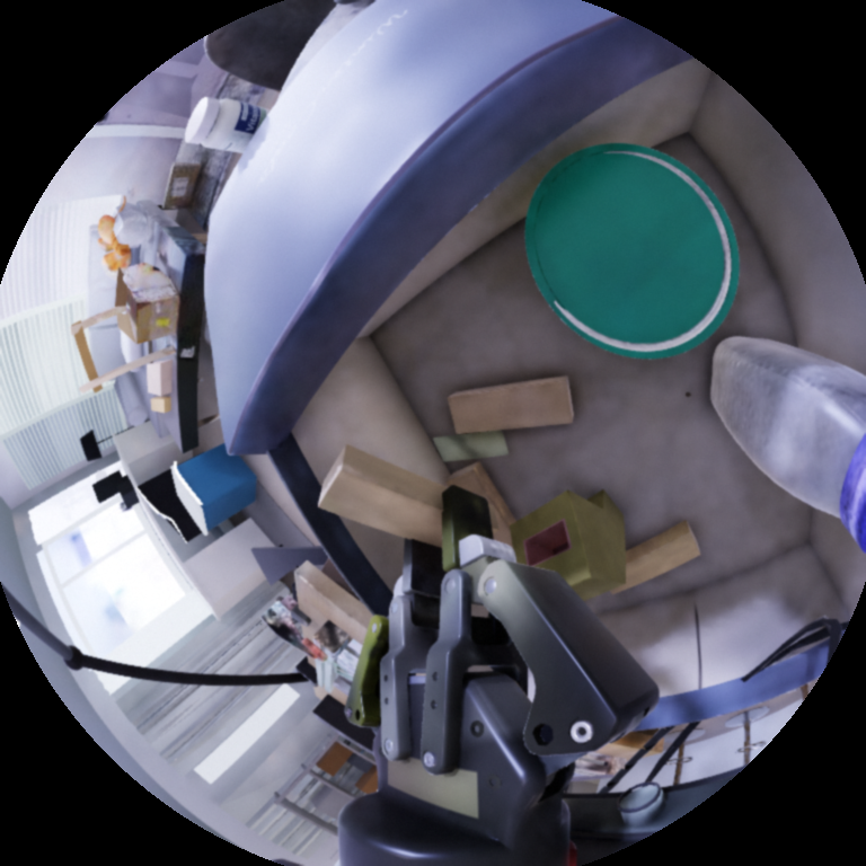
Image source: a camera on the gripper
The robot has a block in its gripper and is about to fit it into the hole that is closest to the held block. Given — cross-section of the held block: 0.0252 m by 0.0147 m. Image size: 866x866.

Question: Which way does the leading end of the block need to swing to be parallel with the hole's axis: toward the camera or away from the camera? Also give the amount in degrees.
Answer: Away, 1°
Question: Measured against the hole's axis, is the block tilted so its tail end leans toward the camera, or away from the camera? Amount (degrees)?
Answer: Away, 1°
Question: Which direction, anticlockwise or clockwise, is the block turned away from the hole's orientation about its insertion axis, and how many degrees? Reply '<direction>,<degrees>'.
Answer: anticlockwise,8
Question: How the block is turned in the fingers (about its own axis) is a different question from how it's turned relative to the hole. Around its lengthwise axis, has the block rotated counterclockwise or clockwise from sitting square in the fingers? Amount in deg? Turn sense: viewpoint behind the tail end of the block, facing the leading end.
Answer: Counterclockwise, 6°
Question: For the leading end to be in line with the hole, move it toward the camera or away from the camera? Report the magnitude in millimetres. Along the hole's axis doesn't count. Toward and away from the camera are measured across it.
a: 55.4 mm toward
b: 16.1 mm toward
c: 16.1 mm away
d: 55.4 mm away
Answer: b
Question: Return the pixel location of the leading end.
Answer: x=479, y=531
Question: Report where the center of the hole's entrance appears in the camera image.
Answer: x=545, y=544
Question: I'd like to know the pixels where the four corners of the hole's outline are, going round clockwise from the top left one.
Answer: x=525, y=541, x=562, y=520, x=569, y=547, x=529, y=566
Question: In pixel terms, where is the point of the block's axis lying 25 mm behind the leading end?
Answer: x=437, y=517
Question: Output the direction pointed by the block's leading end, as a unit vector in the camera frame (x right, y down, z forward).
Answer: [0.83, 0.41, 0.39]
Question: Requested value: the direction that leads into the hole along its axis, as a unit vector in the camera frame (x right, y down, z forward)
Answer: [0.82, 0.41, 0.41]
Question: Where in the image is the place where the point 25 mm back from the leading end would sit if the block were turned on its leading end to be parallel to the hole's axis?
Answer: x=437, y=517
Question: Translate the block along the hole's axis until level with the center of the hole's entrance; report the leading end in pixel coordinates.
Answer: x=522, y=544
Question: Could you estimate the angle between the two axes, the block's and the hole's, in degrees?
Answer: 1°
